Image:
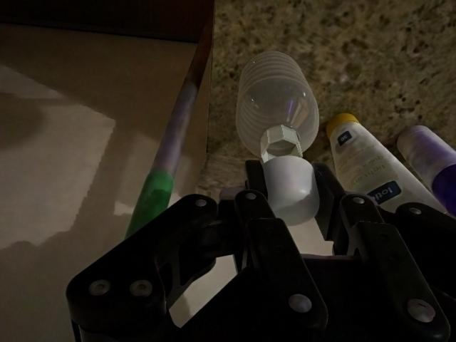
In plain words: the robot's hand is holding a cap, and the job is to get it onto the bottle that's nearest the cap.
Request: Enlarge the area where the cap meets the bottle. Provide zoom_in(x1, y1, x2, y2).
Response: zoom_in(200, 100, 330, 230)
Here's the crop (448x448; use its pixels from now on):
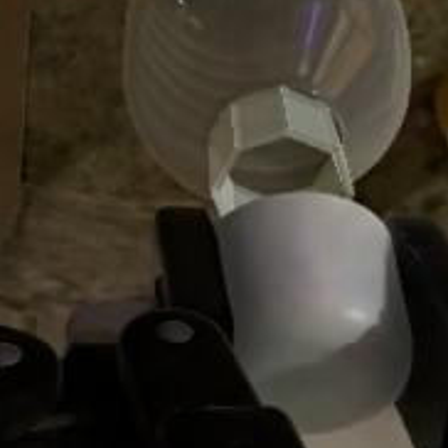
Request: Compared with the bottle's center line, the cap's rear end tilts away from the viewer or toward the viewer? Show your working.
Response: If it were straight, the cap would be seen about 30° from end-on
It's seen about 46° from end-on
Its rear end leans 46 - 30 = 16° away from the viewer, so its leading end points toward the viewer
=> away
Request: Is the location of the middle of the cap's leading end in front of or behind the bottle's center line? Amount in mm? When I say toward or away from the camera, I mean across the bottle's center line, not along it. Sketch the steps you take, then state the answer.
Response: Leading end at [293, 263], bottle at [282, 193]
Gap along the axis ≈ 26.1 mm
Pushed straight on, it lands at [281, 183]
Its miss has a component of 9.6 px toward the viewer
Scale that way ≈ 5.47 px/mm
Offset = 9.6 / 5.47 = 1.8 mm
=> in front, 1.8 mm
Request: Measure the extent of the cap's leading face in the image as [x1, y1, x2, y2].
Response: [192, 189, 394, 328]
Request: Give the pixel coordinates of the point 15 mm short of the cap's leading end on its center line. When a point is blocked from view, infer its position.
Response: [305, 343]
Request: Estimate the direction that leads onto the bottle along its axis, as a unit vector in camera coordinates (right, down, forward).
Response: [0.07, -0.49, 0.87]
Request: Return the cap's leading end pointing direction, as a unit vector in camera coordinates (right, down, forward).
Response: [0.01, -0.70, 0.71]
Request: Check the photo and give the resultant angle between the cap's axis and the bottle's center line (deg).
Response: 16°
